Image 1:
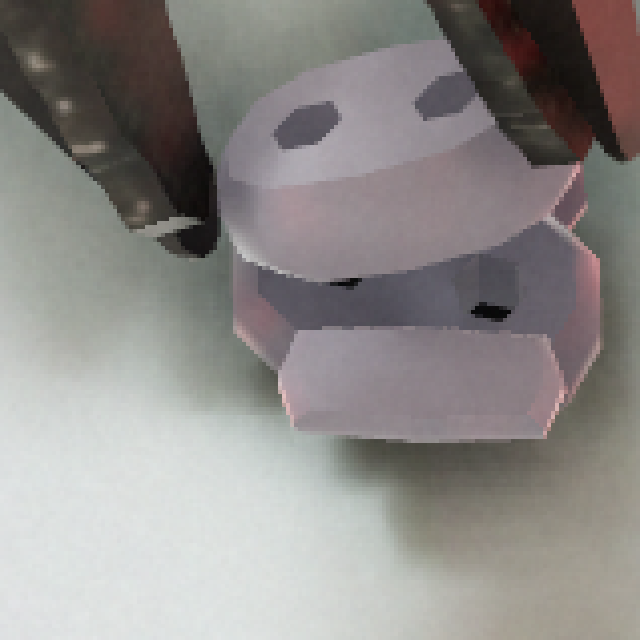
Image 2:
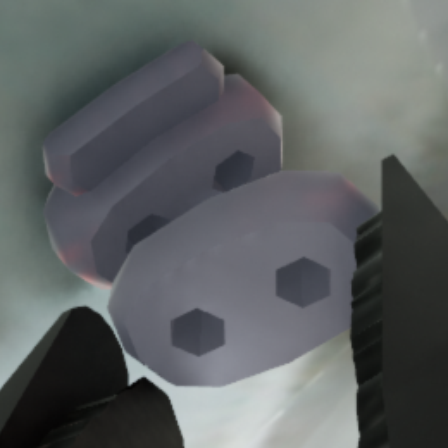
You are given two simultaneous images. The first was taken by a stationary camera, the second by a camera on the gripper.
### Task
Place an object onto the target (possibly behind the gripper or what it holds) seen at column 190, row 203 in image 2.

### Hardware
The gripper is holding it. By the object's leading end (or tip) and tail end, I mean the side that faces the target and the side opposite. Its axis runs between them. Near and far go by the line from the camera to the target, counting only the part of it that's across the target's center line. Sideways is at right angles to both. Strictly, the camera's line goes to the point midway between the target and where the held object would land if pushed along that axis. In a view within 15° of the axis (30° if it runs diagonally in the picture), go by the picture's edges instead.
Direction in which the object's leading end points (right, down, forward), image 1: [0.39, 0.77, 0.51]
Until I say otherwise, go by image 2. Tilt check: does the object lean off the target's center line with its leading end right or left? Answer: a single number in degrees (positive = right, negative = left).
24
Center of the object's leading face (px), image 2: (251, 253)
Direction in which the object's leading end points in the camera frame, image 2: [-0.06, -0.50, 0.87]
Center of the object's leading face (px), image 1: (425, 204)
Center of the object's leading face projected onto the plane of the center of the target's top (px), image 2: (195, 195)
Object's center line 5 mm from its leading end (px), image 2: (250, 290)
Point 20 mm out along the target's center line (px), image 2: (334, 353)
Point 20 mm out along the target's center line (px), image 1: (410, 123)
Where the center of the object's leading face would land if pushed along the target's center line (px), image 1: (427, 264)
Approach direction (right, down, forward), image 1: [0.01, 0.45, 0.89]
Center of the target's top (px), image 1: (415, 269)
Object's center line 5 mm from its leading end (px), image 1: (392, 139)
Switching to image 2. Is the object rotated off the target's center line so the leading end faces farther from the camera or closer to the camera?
Farther
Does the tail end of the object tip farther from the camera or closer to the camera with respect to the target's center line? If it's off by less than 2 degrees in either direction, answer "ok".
Closer
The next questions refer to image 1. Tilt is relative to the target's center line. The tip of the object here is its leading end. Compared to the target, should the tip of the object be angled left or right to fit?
Left.
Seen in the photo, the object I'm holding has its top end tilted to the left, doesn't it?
Yes
